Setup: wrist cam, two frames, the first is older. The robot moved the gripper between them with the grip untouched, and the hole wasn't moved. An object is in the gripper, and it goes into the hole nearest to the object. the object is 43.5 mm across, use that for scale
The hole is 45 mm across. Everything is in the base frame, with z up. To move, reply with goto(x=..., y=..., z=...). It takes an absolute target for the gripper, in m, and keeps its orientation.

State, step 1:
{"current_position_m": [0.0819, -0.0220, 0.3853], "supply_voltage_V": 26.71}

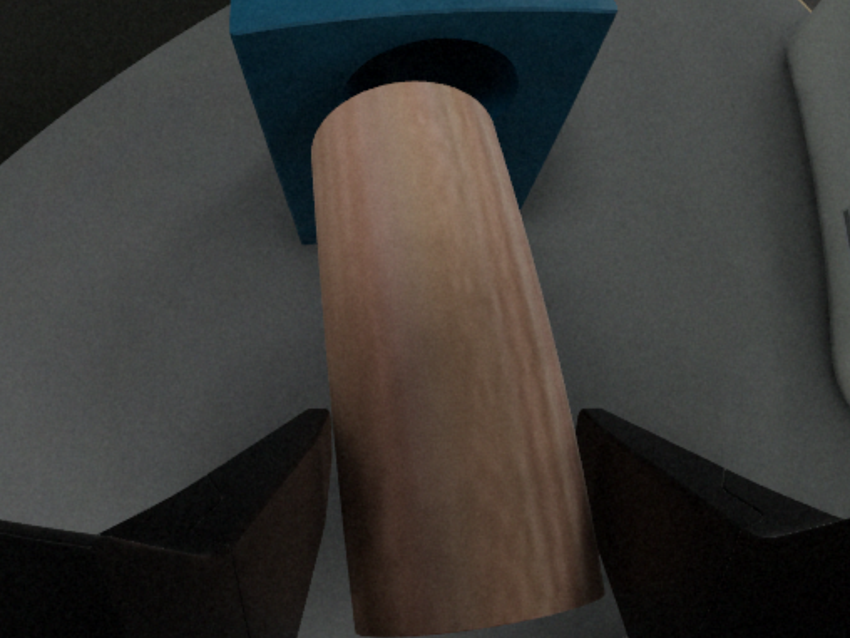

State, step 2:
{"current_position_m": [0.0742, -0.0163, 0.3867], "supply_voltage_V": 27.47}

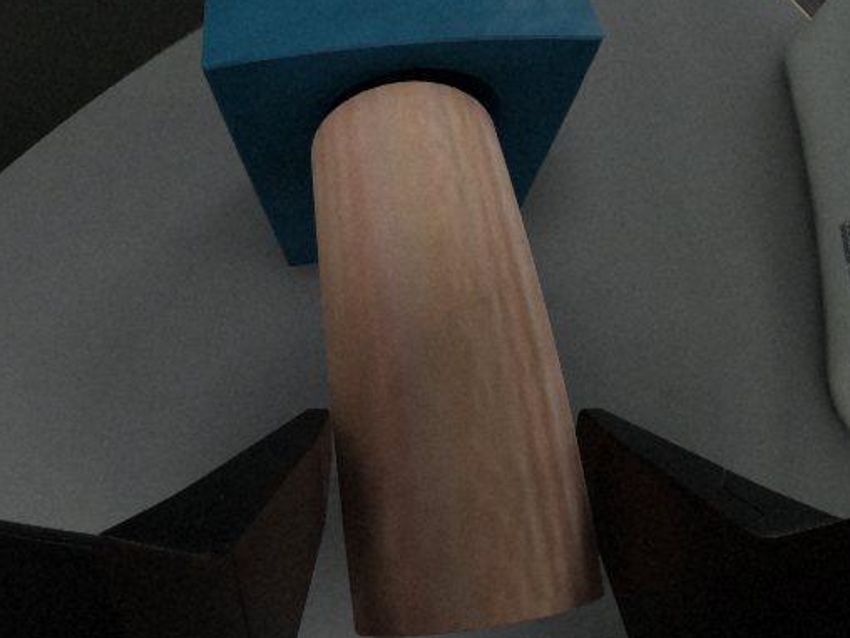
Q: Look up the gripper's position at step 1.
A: [0.0819, -0.0220, 0.3853]
